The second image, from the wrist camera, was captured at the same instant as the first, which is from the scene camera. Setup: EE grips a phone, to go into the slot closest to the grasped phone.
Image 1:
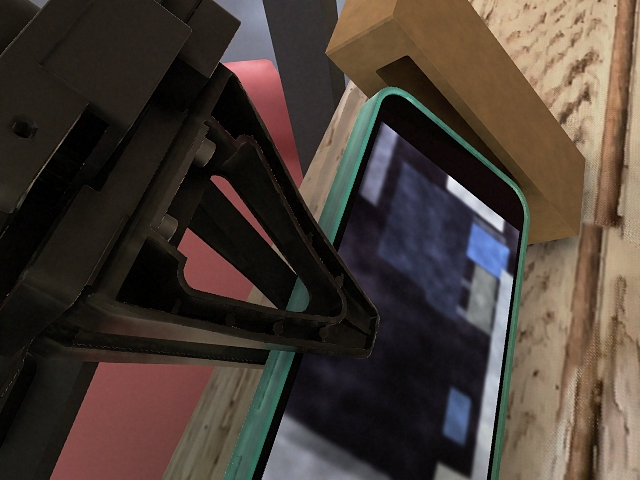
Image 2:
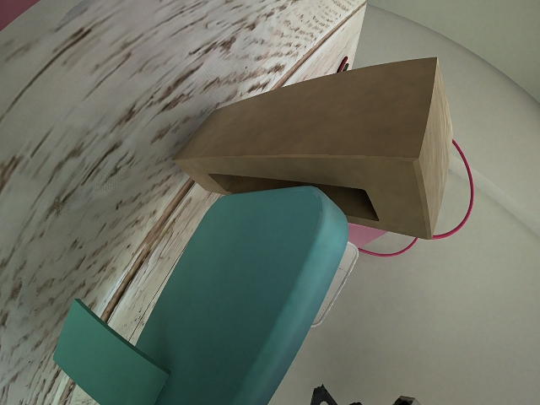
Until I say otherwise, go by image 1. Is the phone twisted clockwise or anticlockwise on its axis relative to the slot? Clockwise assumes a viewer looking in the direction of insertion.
anticlockwise

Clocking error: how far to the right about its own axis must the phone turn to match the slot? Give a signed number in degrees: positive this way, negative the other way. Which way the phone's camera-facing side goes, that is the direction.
11

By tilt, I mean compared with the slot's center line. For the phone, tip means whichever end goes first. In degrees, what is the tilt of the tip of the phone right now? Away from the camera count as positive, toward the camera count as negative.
+5°

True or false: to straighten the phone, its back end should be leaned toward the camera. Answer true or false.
false

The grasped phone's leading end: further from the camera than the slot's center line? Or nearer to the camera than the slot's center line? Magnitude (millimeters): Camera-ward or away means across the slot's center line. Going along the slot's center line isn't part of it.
nearer, 0.4 mm

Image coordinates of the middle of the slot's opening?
[457, 137]

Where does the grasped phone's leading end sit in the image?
[454, 144]

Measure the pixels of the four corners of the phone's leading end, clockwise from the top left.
[381, 99], [400, 84], [521, 186], [500, 196]

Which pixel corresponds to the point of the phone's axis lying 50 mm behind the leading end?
[429, 251]

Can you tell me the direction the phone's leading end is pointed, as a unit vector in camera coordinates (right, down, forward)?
[0.29, -0.79, 0.54]

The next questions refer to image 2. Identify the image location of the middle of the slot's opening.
[269, 190]

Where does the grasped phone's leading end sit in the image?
[264, 198]

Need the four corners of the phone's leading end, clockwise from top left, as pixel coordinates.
[220, 194], [319, 182], [342, 204], [236, 206]

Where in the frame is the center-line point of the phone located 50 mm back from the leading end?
[197, 323]

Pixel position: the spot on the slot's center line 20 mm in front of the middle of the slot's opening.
[239, 235]

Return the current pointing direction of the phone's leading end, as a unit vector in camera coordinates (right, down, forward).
[0.44, -0.84, 0.32]

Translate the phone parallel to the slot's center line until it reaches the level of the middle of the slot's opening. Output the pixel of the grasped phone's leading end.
[270, 189]

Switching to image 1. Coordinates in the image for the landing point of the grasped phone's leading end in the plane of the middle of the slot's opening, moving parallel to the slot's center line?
[455, 136]

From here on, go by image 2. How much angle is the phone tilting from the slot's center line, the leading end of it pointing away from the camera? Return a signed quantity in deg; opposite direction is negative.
1
